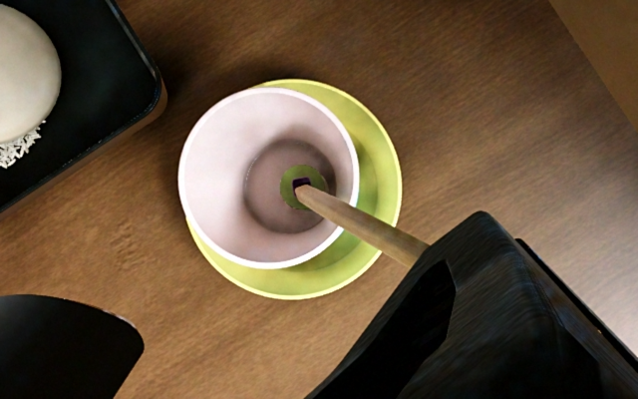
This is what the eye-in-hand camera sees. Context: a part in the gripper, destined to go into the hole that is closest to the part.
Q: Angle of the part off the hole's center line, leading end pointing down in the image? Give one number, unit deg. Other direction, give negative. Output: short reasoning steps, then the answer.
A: Leading end at (303, 192)
50 mm back along its center line: (320, 202)
If it were straight, that would be at (290, 186)
The difference has a component of 15.9 px down in the image
At about 2.47 px/mm, that's 15.9 / 2.47 = 6.4 mm
Its rear end leans asin(6.4 / 50) = 7° that way, so its leading end points up in the image
Final answer: -7
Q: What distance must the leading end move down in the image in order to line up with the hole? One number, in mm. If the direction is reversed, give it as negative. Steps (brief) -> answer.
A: Leading end at (303, 192), hole at (301, 187)
Gap along the axis ≈ 5.3 mm
Pushed straight in, it lands at (304, 193)
Its miss has a component of 6.4 px down in the image
Scale that way ≈ 2.03 px/mm
Offset = 6.4 / 2.03 = 3.2 mm
Final answer: -3.2
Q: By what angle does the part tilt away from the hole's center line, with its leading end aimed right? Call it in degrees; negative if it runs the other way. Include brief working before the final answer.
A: Leading end at (303, 192)
50 mm back along its center line: (320, 202)
If it were straight, that would be at (290, 186)
The difference has a component of 29.3 px right
At about 2.46 px/mm, that's 29.3 / 2.46 = 11.9 mm
Its rear end leans asin(11.9 / 50) = 14° that way, so its leading end points left
Final answer: -14
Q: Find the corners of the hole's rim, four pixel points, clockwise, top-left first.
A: (291, 179), (309, 176), (312, 194), (294, 197)
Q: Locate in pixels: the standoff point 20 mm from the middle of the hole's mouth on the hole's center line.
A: (297, 184)
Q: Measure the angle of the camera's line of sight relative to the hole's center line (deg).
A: 7°
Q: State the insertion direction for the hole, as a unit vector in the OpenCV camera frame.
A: [0.07, 0.04, 1.00]
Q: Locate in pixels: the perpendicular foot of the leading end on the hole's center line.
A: (300, 186)
